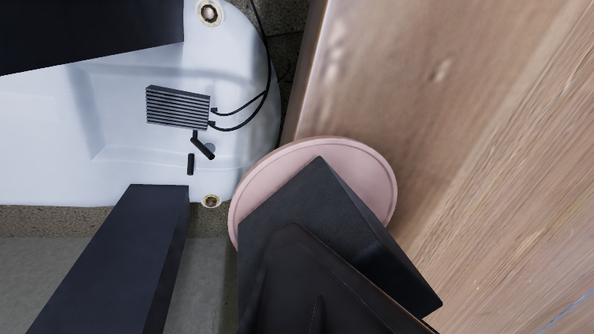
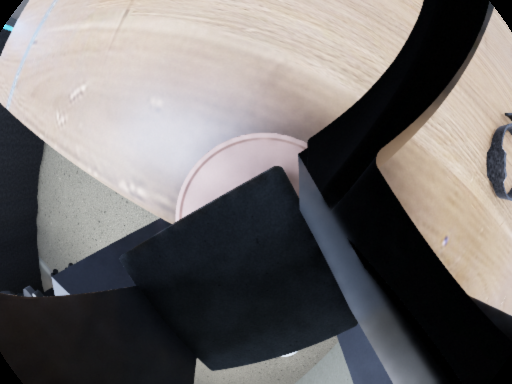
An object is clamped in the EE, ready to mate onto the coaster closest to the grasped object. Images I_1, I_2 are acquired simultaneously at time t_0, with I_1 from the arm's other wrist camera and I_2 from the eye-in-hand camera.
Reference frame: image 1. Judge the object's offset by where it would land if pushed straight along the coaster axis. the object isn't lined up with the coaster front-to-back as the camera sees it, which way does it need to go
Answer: back, away from the camera

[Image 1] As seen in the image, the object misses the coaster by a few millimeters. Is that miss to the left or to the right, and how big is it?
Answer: To the left, 3.3 mm

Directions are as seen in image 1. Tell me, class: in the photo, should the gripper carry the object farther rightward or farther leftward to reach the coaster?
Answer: It should carry it farther rightward.

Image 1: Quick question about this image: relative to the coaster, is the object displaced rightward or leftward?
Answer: It's displaced leftward.
